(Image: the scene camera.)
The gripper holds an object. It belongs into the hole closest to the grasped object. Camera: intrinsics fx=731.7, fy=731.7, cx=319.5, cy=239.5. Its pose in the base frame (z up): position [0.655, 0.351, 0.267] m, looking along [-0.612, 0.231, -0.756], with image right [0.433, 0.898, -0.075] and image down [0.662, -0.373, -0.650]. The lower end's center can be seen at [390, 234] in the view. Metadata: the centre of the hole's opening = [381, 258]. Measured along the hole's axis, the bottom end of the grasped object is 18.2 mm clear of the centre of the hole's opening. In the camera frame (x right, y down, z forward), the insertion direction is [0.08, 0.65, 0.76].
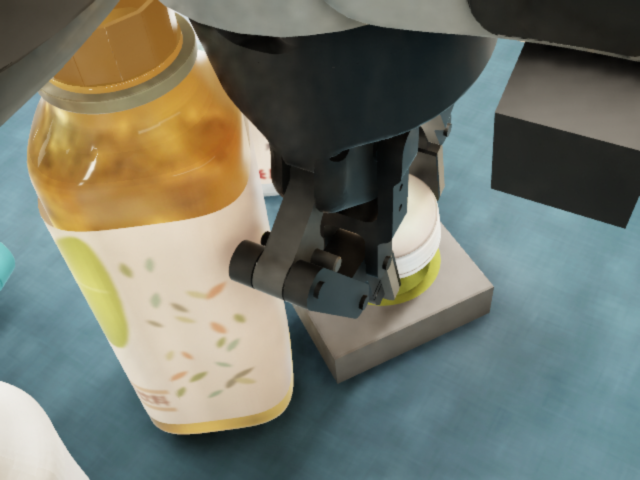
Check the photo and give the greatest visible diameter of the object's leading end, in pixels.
99

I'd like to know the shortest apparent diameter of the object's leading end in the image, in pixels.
88

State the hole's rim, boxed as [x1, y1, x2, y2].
[333, 222, 430, 296]

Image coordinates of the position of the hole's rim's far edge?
[381, 222]

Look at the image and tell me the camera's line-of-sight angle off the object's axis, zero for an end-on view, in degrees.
27

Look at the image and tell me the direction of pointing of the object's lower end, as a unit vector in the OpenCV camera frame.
[0.18, 0.43, 0.88]

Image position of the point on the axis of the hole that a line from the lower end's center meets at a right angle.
[381, 230]

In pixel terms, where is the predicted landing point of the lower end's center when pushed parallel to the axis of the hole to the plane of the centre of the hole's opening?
[391, 261]

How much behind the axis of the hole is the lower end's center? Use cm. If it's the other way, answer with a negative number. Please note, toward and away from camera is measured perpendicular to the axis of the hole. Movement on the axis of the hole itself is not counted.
-0.21

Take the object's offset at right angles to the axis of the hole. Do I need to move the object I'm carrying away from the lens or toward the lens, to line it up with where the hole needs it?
I need to move it away from the lens.

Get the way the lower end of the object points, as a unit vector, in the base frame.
[-0.18, 0.20, -0.96]

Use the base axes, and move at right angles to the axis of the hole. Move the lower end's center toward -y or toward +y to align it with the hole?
-y

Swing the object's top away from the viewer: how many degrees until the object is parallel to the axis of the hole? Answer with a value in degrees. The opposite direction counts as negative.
+15

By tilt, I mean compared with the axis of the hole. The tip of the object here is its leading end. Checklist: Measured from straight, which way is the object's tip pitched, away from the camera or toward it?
The tip is pitched 15° away from the camera.

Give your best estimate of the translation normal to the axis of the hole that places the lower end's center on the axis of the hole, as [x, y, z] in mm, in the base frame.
[-3.7, -2.5, 0.0]

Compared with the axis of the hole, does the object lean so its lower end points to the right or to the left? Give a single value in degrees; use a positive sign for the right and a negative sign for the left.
+5

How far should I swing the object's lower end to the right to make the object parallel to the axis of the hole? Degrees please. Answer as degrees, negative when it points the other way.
-5
